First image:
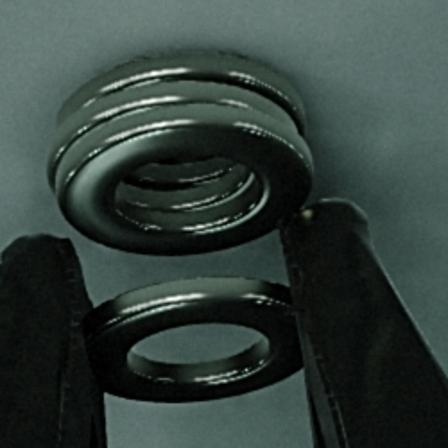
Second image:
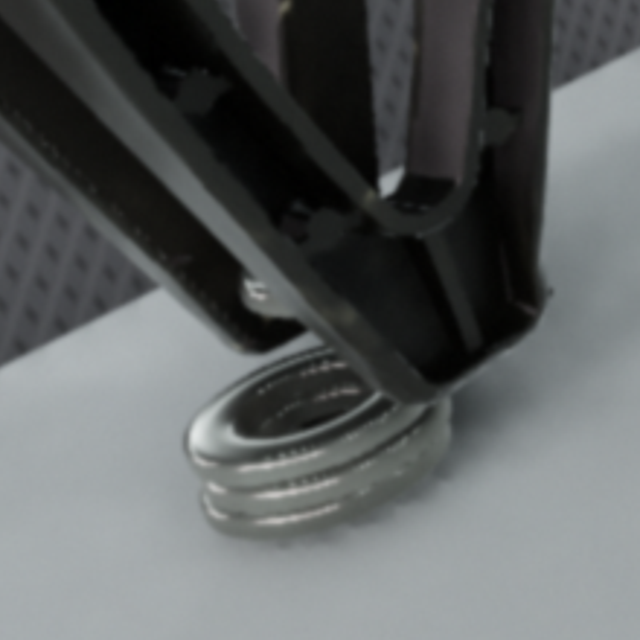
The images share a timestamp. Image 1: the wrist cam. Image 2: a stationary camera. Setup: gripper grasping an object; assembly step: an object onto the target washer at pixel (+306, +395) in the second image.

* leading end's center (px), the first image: (196, 332)
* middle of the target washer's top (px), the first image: (186, 197)
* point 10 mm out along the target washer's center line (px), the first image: (198, 315)
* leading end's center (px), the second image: (366, 261)
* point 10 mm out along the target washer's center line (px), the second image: (266, 276)
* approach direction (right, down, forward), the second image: [0.26, 0.93, 0.25]
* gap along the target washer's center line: 7 mm
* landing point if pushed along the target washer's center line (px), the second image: (394, 348)
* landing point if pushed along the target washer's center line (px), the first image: (188, 248)
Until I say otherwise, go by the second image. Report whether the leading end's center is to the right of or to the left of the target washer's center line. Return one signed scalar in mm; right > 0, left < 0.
7
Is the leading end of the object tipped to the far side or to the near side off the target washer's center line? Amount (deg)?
1° to the near side
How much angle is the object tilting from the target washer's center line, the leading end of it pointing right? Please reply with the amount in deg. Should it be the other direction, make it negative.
-1
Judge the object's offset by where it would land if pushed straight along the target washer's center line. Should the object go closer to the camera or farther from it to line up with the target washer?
Closer
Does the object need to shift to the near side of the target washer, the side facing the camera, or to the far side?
near
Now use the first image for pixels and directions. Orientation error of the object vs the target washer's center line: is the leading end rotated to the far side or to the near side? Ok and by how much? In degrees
1° to the near side
